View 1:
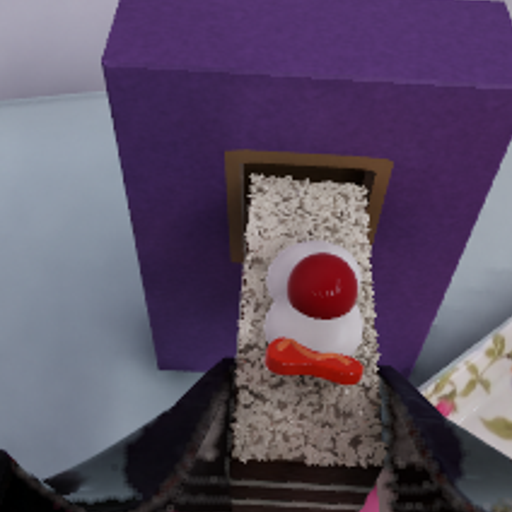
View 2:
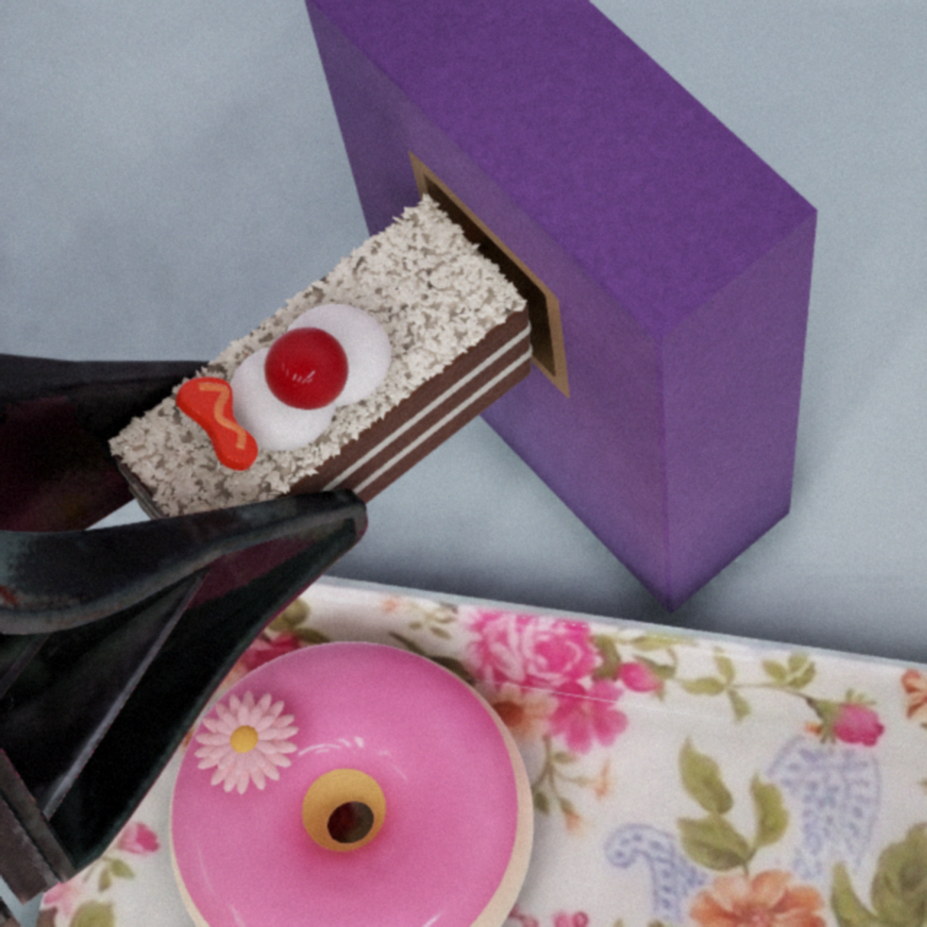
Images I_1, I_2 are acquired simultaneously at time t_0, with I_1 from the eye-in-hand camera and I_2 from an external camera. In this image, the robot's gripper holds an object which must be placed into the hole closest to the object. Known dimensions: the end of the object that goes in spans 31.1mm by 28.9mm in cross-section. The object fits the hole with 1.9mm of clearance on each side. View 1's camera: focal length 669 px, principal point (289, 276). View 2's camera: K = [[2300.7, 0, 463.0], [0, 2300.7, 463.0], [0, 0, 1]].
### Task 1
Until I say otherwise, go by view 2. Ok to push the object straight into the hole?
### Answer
No. Roll the object 2.9 degrees counterclockwise, as seen from its tail end. Then guide it straight in.
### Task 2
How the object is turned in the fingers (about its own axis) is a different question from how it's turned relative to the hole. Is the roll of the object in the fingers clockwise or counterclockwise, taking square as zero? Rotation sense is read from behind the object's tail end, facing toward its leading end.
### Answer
Clockwise
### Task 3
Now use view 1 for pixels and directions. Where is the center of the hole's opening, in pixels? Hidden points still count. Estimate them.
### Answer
(302, 214)
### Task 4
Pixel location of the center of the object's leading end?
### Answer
(300, 219)
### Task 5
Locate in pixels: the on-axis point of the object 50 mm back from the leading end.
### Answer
(300, 390)
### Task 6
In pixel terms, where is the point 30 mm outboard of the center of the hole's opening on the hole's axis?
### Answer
(303, 309)
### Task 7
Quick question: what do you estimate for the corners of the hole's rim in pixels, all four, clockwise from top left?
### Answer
(240, 161), (376, 169), (355, 259), (239, 254)
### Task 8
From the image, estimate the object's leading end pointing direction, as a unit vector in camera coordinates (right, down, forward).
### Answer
[0.01, -0.78, 0.62]
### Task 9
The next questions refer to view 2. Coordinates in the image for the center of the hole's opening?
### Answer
(491, 278)
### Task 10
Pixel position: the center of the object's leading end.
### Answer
(484, 281)
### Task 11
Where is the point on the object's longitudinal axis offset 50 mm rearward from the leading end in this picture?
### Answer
(266, 450)
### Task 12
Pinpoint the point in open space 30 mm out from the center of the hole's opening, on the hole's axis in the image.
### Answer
(363, 380)
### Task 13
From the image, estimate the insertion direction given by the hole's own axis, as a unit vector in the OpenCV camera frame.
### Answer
[0.76, -0.62, 0.19]
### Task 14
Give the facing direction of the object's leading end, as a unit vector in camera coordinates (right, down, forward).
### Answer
[0.77, -0.61, 0.20]
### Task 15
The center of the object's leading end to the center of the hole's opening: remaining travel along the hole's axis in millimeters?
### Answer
1.4 mm
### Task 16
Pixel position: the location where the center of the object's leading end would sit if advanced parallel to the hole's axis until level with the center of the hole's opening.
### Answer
(489, 276)
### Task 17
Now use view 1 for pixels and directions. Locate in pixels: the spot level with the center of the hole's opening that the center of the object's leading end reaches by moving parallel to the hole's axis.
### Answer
(300, 215)
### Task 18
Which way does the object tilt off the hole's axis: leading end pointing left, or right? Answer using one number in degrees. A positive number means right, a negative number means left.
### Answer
0.2
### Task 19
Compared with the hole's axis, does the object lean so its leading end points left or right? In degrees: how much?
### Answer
Right, 0.2 degrees
